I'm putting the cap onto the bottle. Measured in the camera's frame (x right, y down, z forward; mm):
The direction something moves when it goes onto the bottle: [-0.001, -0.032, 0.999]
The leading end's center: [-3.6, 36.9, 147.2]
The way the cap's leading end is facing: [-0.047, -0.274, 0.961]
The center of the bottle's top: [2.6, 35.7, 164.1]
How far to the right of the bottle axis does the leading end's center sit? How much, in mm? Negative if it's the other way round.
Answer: -6.1

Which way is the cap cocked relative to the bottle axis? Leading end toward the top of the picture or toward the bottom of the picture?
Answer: up

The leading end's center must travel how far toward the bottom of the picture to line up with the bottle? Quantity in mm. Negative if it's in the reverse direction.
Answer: -0.6

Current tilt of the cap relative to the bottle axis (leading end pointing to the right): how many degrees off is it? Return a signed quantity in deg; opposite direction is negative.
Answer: -3
